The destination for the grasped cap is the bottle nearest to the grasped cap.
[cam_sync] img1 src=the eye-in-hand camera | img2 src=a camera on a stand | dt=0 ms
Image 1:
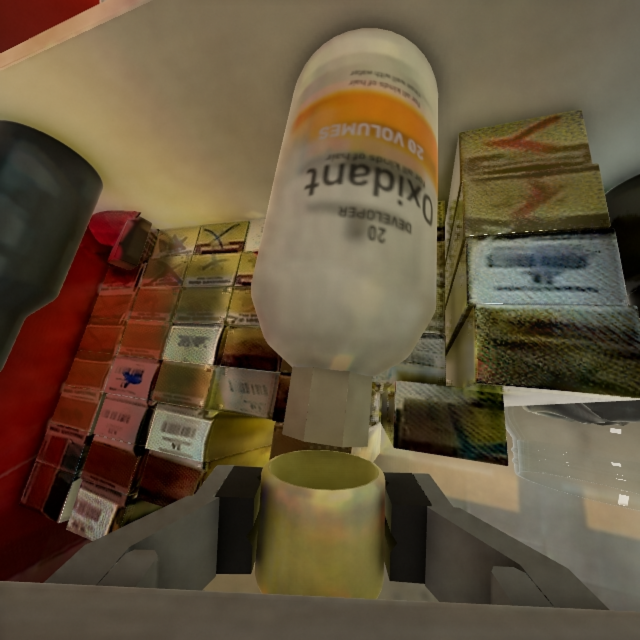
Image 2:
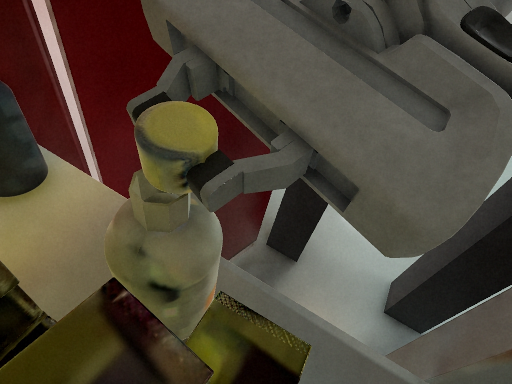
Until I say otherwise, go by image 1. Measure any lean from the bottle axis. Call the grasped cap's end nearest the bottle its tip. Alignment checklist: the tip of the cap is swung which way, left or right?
left
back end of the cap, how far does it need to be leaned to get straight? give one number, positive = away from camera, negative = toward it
-5.9°
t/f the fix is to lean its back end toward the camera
true
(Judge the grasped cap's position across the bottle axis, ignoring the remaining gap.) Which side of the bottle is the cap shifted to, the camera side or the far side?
The camera side, 11 mm.
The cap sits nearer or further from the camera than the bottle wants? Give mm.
Nearer, 11 mm.
